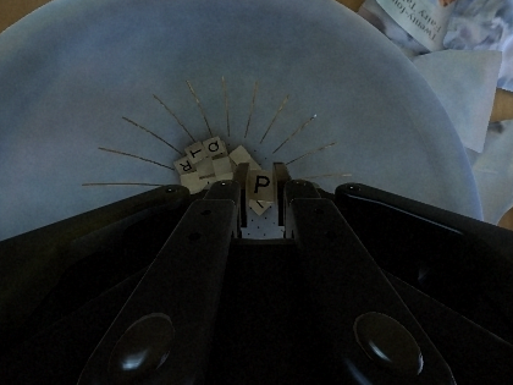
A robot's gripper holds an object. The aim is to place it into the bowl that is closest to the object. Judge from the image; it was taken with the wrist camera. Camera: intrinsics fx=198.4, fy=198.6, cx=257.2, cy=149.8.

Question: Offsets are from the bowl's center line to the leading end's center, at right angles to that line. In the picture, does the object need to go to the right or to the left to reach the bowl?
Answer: It needs to go to the left.
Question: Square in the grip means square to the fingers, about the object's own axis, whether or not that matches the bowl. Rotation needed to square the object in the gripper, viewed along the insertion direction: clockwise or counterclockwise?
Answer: Counterclockwise
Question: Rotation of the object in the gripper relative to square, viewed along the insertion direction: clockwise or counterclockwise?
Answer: Clockwise
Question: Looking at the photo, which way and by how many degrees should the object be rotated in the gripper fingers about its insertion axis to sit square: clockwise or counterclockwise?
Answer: counterclockwise, 7°
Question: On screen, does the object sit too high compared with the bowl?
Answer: Yes
